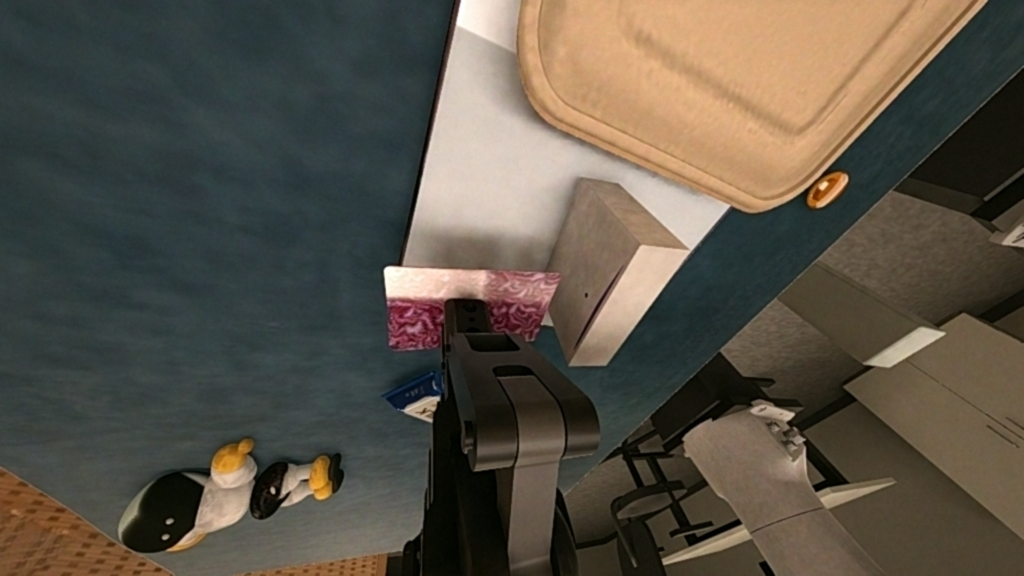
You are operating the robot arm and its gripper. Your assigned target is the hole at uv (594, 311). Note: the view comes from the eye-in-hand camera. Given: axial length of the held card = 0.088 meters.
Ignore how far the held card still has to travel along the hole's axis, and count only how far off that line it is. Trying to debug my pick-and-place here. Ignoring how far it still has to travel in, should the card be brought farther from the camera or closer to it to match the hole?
Closer
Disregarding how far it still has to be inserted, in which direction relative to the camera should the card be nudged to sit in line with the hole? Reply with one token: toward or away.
toward
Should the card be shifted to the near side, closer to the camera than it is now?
Yes
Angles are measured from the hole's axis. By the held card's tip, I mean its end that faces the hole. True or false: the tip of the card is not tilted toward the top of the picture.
False
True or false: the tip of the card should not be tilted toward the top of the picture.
True
